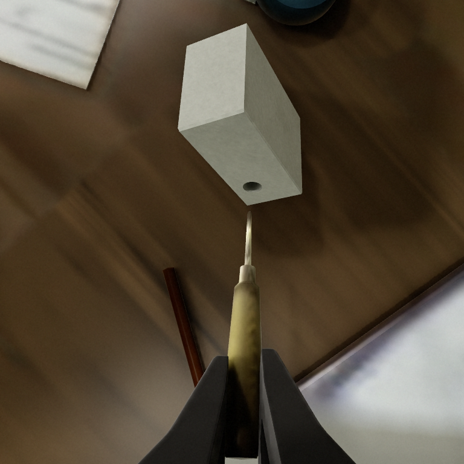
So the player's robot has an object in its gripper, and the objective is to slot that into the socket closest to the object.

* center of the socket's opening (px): (252, 187)
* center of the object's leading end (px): (249, 211)
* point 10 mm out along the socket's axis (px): (251, 218)
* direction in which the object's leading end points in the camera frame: [0.04, -0.90, 0.43]
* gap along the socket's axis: 9 mm
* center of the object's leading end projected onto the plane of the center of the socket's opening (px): (250, 183)
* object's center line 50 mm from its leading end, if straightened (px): (245, 402)
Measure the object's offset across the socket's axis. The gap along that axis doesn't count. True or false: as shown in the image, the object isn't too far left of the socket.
False
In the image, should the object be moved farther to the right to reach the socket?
Yes
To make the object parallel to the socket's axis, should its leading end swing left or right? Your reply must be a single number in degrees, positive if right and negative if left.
0
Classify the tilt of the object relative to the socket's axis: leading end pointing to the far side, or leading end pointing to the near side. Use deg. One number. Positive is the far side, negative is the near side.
-1
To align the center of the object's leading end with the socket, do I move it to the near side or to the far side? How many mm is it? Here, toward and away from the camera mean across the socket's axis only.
far side, 2 mm
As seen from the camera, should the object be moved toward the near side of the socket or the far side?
far
